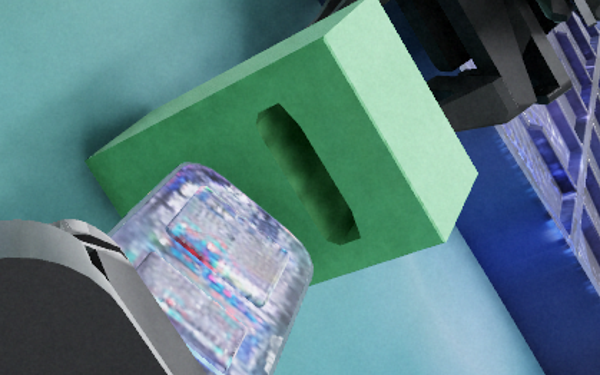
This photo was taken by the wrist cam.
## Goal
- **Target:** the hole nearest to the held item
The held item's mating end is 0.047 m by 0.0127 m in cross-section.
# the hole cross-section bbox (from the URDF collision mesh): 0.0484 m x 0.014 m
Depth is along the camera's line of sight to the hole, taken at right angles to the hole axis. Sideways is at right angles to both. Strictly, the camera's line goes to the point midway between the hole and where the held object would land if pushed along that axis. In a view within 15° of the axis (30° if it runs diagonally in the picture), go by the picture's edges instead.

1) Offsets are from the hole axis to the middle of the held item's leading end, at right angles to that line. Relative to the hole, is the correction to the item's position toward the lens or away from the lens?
Toward the lens

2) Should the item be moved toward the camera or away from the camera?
toward the camera

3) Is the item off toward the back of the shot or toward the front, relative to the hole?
Toward the back

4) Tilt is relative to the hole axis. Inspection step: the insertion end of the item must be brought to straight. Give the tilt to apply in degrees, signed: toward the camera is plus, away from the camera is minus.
11°

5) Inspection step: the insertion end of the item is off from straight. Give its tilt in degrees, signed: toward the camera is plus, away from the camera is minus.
-11°

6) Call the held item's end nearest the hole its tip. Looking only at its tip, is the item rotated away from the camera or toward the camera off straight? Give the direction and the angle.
Away from the camera, 11°

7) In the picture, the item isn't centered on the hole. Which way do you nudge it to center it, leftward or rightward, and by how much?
Rightward, 6 mm

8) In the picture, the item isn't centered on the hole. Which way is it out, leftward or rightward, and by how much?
Leftward, 6 mm

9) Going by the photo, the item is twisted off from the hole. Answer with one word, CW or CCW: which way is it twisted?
CCW

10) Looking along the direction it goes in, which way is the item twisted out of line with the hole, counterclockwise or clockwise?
It's twisted 21° counterclockwise out of line.

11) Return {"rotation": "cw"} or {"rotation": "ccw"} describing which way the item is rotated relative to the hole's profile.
{"rotation": "ccw"}

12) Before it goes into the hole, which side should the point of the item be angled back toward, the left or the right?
It should be angled back toward the right.
